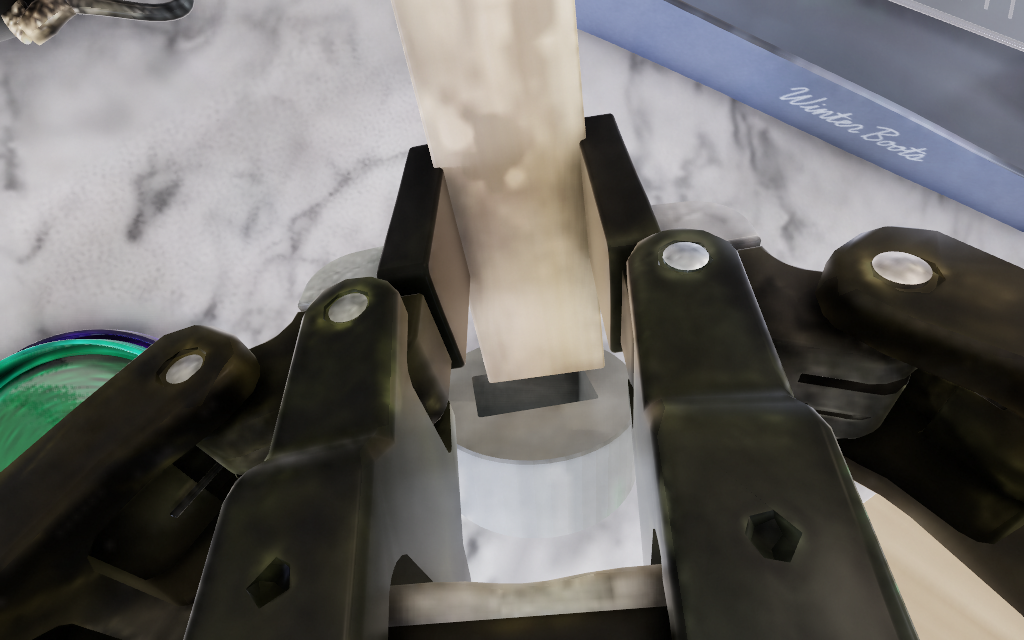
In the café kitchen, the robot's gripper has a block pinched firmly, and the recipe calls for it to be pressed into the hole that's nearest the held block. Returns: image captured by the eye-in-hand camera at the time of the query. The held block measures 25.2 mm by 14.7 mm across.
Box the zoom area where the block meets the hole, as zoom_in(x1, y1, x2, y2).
zoom_in(300, 0, 920, 620)
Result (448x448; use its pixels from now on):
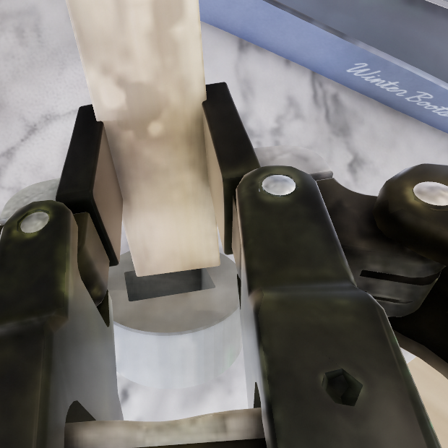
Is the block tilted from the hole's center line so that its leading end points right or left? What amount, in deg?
right, 5°
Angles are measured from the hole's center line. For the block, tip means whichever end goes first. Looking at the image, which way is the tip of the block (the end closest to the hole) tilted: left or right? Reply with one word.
right
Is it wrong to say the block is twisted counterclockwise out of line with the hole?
Yes
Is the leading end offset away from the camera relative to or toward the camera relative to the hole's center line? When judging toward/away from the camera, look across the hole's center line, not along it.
away
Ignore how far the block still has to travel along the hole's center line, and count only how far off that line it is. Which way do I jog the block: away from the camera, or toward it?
toward
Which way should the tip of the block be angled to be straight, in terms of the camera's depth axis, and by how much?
Toward the camera, 7°
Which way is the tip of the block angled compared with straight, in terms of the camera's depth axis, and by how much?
Away from the camera, 7°
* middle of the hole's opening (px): [167, 279]
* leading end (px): [176, 257]
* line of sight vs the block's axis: 52°
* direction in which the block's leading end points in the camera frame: [0.17, 0.82, 0.55]
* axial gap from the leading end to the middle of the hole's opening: 7.0 mm
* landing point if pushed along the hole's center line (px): [177, 275]
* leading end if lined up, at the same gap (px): [166, 260]
